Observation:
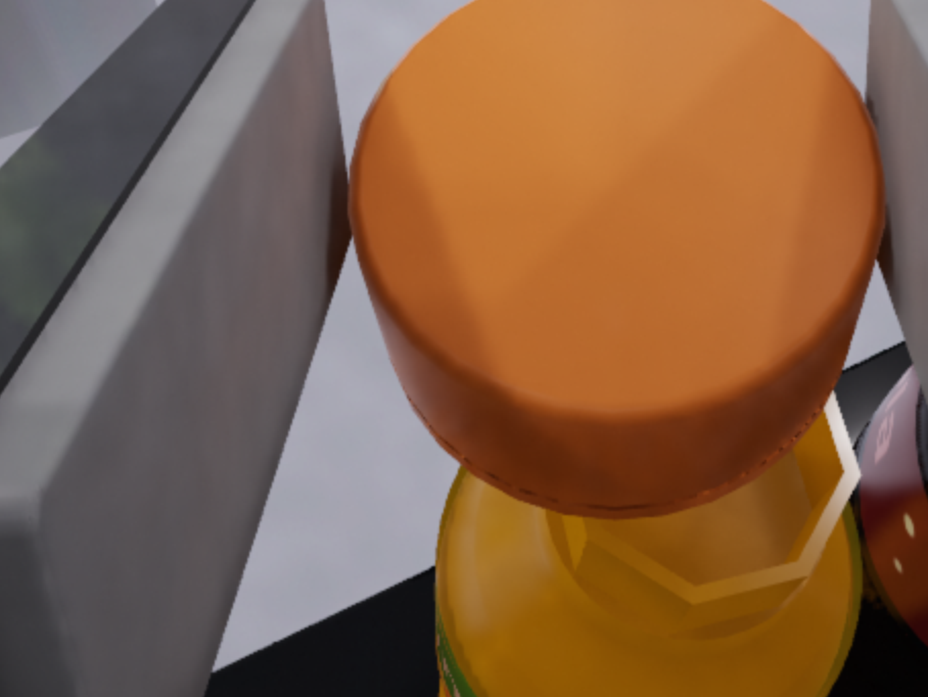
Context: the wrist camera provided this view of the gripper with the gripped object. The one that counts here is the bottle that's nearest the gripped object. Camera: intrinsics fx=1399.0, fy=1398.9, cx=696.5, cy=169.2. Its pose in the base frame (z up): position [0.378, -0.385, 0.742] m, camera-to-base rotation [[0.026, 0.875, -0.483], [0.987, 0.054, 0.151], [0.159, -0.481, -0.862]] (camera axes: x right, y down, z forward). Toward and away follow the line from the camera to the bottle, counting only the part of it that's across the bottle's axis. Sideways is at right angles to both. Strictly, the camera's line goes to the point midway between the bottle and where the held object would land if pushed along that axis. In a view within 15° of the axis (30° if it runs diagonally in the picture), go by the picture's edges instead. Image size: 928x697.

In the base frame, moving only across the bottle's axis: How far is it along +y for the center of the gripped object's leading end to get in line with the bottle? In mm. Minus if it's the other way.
11

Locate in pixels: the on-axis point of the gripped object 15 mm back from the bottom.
[620, 185]

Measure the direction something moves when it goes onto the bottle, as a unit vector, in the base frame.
[0.00, 0.00, -1.00]

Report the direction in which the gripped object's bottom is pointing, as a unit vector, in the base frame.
[0.03, 0.11, -0.99]

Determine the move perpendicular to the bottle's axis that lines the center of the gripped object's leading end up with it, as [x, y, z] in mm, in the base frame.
[1.7, 11.4, 0.0]

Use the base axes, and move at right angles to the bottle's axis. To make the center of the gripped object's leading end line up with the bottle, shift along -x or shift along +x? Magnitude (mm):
+x, 2 mm

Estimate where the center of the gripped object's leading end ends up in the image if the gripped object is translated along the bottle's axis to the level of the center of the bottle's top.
[583, 427]

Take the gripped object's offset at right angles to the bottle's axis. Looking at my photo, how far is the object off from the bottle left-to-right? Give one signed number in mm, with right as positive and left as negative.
-11 mm

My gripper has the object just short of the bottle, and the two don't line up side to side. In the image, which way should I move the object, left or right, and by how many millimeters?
Right, 11 mm

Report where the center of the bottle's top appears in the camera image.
[712, 449]

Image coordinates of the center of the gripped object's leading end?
[620, 292]

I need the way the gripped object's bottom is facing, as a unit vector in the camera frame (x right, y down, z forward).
[-0.04, 0.51, 0.86]
